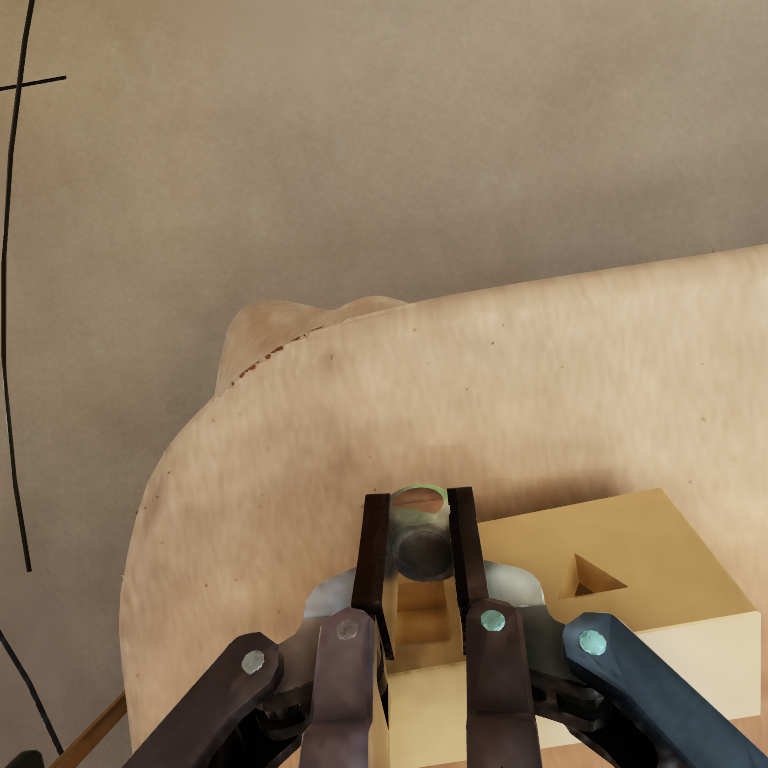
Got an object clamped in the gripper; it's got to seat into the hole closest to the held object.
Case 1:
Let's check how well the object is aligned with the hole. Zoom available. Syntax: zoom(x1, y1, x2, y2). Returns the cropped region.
zoom(320, 480, 570, 730)
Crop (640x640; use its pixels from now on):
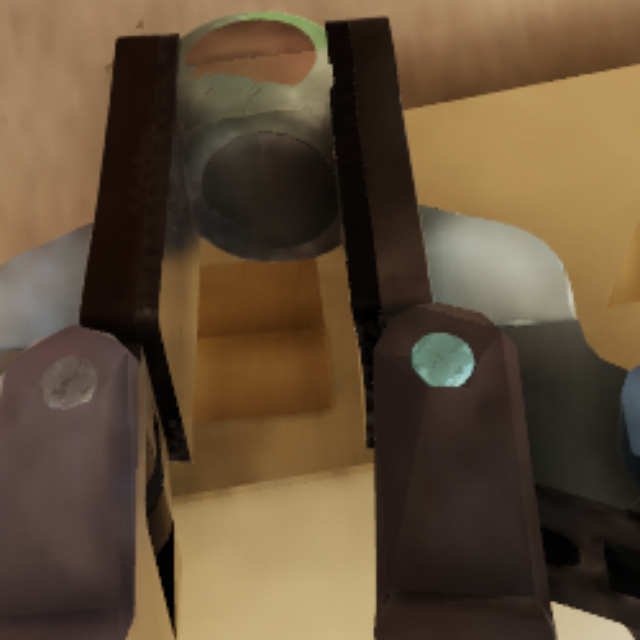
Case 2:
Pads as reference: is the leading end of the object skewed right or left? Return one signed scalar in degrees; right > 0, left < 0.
5
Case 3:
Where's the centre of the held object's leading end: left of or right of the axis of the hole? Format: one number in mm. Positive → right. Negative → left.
10
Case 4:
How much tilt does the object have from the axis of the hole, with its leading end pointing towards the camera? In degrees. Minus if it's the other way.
1
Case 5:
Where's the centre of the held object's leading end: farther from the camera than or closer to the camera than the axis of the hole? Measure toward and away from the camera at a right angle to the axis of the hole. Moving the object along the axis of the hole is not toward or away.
farther
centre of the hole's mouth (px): (226, 337)
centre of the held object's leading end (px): (281, 204)
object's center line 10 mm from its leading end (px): (263, 129)
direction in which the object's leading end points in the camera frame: [0.22, 0.90, 0.37]
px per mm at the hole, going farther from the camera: 6.6
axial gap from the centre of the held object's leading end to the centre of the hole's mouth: 14 mm
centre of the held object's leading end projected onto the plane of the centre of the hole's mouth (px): (309, 305)
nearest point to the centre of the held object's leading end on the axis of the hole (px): (196, 236)
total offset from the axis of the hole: 10 mm
